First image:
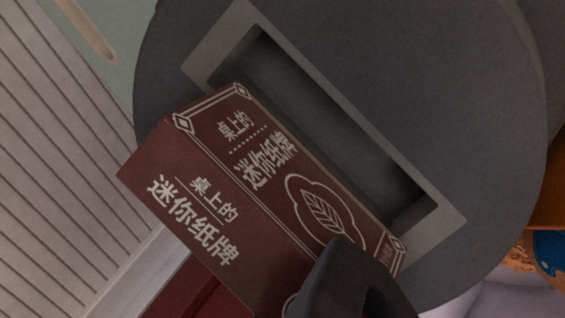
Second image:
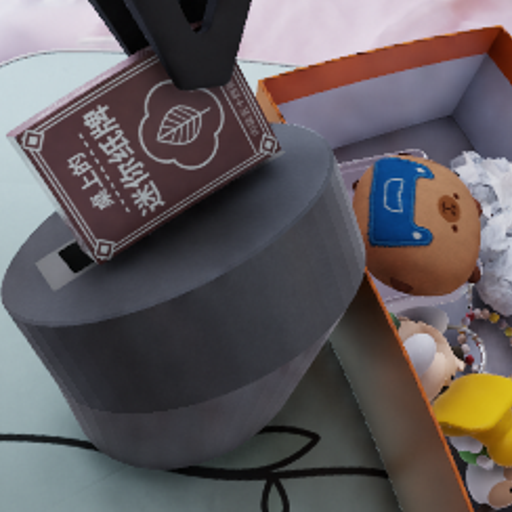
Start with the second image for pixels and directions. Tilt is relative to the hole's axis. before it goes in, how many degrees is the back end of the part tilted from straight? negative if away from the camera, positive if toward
-3.9°
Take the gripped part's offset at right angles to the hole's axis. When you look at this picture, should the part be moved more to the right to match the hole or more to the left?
left
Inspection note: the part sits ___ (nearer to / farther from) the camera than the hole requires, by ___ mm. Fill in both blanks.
Nearer to, 10.7 mm
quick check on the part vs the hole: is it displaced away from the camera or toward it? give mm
toward the camera, 10.7 mm
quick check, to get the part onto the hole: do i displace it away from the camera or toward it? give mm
away from the camera, 10.7 mm
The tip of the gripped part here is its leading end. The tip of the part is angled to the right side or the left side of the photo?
It is angled to the right side.
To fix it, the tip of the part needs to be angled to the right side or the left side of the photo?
It needs to be angled to the left side.
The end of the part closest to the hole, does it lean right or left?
It leans right.
